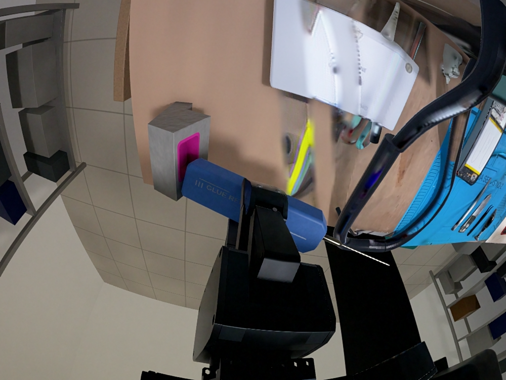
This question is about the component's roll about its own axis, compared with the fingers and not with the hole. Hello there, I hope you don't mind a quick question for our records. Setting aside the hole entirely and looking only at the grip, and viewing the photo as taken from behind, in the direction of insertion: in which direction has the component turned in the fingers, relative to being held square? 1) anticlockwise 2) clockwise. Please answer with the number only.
2
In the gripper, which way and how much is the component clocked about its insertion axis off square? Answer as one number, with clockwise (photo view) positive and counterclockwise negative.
5.9°
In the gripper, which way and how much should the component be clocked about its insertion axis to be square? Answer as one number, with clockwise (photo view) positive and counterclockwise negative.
-5.9°
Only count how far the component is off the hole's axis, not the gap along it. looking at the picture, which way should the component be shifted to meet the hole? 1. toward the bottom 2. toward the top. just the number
2
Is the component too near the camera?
No
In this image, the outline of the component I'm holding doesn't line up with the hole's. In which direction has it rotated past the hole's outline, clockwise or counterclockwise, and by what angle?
Clockwise, 13.1°.
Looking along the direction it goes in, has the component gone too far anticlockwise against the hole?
No
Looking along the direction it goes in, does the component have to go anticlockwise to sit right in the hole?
Yes
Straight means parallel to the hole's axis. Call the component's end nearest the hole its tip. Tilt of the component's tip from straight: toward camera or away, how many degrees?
Toward, 10.6°
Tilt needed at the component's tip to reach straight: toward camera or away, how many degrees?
Away, 10.6°
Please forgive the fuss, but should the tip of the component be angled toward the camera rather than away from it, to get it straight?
No
